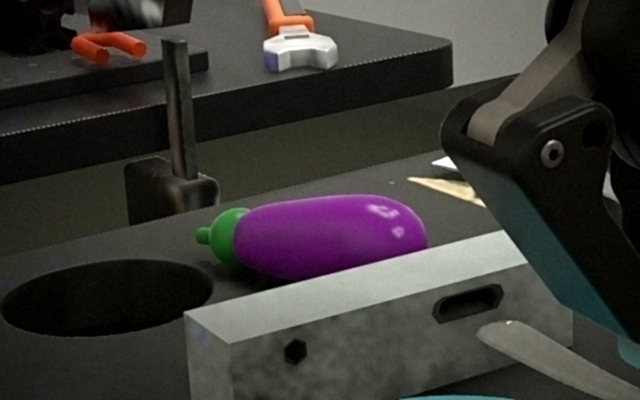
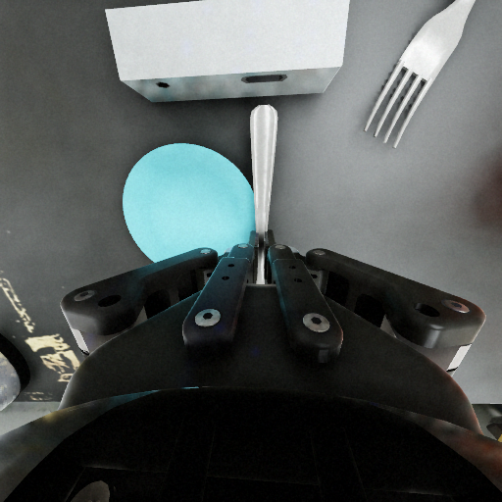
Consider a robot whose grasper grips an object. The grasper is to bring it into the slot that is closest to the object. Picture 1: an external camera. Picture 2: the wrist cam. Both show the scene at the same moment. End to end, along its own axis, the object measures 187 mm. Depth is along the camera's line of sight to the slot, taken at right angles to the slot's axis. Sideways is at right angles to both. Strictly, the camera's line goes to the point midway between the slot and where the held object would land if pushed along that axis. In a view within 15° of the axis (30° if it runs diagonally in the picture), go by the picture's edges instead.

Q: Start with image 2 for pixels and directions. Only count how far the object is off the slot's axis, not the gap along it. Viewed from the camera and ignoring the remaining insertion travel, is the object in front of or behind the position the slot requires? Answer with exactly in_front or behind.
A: behind
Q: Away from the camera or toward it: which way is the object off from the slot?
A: away
